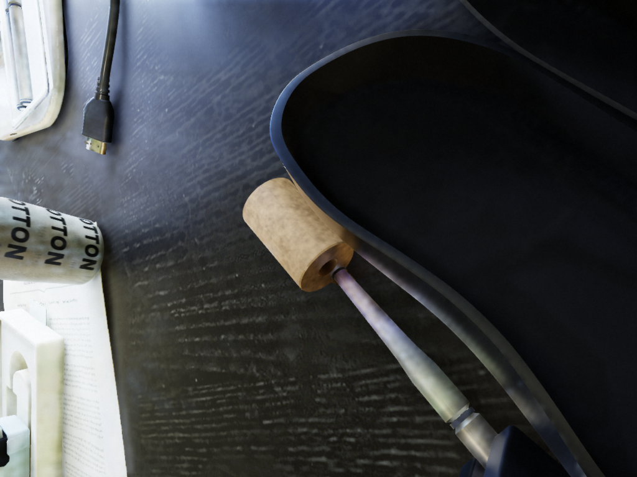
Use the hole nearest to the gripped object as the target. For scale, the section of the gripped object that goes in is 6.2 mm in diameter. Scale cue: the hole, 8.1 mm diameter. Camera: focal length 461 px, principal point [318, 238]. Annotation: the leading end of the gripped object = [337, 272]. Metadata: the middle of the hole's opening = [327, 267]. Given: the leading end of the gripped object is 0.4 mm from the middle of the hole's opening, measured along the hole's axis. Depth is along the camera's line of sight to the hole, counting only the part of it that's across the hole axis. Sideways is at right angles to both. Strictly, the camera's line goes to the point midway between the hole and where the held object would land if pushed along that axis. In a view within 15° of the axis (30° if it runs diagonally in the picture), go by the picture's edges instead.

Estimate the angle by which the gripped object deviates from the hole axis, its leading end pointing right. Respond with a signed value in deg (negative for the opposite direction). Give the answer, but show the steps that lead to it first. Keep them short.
Leading end at [337, 272]
50 mm back along its center line: [436, 388]
If it were straight, that would be at [440, 384]
The difference has a component of 4.8 px left
At about 3.29 px/mm, that's 4.8 / 3.29 = 1.5 mm
Its back end leans asin(1.5 / 50) = 2° that way, so its leading end points right
Final answer: 2
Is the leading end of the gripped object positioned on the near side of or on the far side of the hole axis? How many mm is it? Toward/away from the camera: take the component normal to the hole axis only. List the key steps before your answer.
Leading end at [337, 272], hole at [327, 267]
Gap along the axis ≈ 0.4 mm
Pushed straight in, it lands at [337, 271]
Its miss has a component of 9.1 px to the far side
Scale that way ≈ 1.18 px/mm
Offset = 9.1 / 1.18 = 7.7 mm
Final answer: 7.7 mm to the far side
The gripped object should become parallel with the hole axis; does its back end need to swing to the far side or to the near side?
near side
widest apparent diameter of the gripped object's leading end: 17 px
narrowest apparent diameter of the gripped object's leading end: 7 px
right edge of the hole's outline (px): [336, 259]
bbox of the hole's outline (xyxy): [318, 259, 337, 276]
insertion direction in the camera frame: [-0.60, -0.65, 0.47]
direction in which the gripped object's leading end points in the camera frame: [-0.58, -0.68, 0.45]
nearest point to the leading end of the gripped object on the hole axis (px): [328, 268]
